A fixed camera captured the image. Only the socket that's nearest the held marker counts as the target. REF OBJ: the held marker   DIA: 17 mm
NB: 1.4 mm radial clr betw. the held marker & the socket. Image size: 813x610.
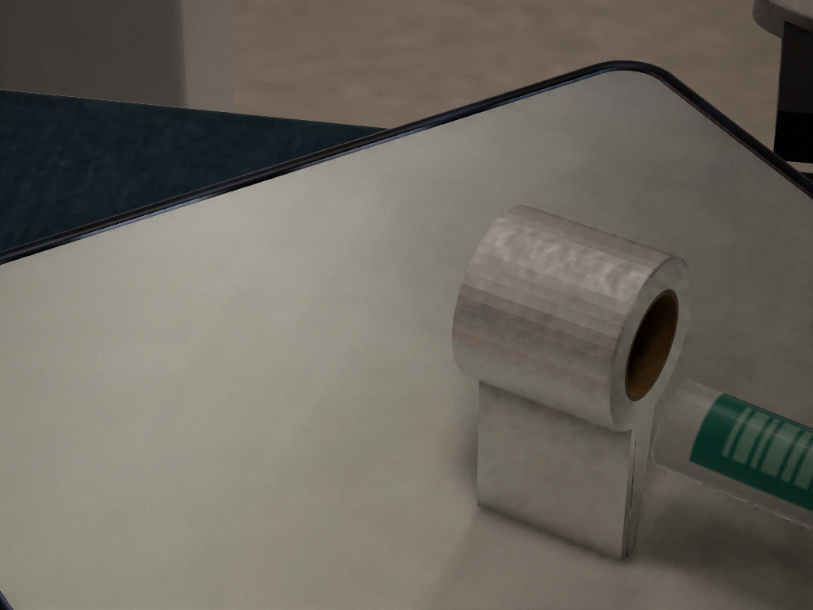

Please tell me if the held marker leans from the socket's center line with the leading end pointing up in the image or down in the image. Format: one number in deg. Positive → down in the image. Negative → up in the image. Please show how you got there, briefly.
Leading end at (671, 421)
20 mm back along its center line: (771, 462)
If it were straight, that would be at (771, 458)
The difference has a component of 4.0 px down in the image
At about 5.54 px/mm, that's 4.0 / 5.54 = 0.7 mm
Its back end leans asin(0.7 / 20) = 2° that way, so its leading end points up in the image
Final answer: -2
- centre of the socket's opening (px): (652, 345)
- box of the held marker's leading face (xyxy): [650, 378, 691, 464]
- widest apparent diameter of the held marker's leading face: 93 px
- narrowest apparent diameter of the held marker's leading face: 24 px
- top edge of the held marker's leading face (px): (688, 378)
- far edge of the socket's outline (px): (668, 351)
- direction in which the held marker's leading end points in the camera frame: [-0.86, -0.35, 0.36]
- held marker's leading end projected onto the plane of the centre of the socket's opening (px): (632, 407)
